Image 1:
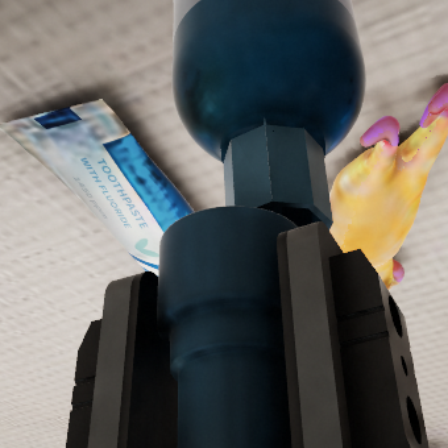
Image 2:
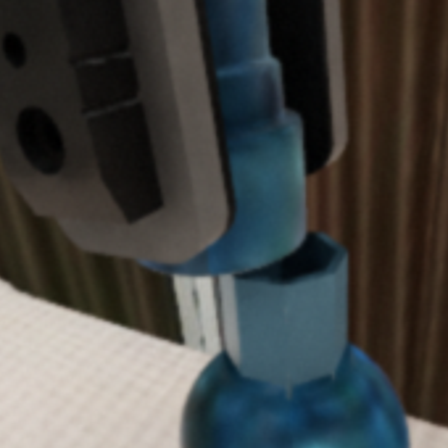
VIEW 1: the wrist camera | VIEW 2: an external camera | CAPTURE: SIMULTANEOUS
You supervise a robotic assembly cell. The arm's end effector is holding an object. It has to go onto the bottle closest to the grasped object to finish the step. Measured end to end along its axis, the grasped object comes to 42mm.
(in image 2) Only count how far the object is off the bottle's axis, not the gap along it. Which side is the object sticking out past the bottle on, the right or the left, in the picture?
left
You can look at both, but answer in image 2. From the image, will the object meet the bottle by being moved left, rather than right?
No
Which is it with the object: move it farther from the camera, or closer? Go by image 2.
Move it farther from the camera, 2.1 mm.
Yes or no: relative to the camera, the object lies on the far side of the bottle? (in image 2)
No
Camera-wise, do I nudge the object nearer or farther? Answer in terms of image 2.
farther
